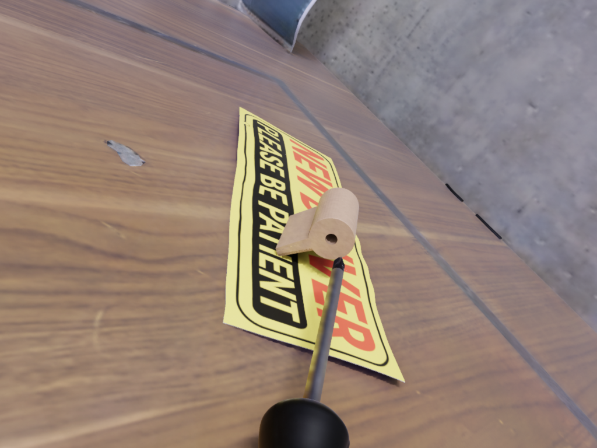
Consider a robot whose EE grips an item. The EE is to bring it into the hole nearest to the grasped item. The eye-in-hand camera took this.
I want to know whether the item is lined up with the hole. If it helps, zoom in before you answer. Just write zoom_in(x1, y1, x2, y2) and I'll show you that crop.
zoom_in(280, 210, 380, 310)
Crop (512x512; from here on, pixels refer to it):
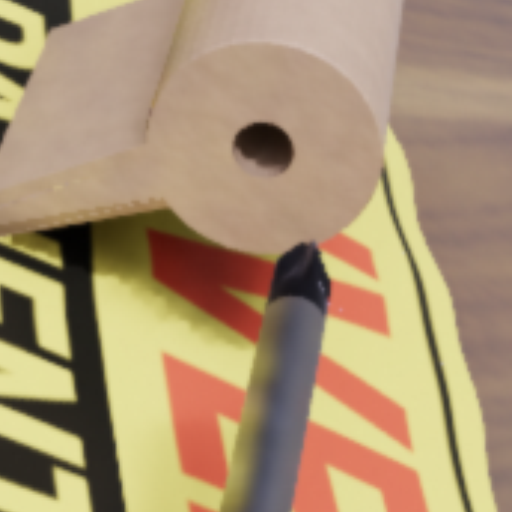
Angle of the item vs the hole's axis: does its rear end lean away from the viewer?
Yes
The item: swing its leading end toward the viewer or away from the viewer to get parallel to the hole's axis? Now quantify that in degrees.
Away, 2.2°
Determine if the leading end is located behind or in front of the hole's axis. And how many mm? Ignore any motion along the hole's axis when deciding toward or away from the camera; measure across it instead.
In front, 1.3 mm
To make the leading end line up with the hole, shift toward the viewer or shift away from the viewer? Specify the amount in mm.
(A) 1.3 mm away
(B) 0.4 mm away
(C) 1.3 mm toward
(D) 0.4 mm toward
A
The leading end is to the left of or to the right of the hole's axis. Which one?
Right
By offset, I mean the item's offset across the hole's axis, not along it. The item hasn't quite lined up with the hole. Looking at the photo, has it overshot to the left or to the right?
It has overshot to the right.
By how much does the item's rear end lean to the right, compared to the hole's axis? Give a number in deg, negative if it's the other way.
-1.0
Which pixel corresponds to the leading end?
(309, 246)
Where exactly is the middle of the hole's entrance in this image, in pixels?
(262, 150)
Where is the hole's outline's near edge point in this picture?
(268, 122)
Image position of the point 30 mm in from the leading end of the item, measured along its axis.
(273, 419)
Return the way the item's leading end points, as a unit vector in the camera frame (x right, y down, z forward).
[0.18, -0.45, 0.87]
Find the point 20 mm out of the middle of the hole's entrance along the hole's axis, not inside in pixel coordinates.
(243, 239)
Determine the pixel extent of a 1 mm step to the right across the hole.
9.3
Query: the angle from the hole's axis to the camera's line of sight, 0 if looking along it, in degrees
27.4°
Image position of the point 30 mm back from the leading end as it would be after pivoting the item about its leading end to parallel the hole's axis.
(281, 410)
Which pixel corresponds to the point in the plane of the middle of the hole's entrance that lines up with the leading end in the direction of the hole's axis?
(325, 152)
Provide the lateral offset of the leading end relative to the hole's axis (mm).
6.8 mm
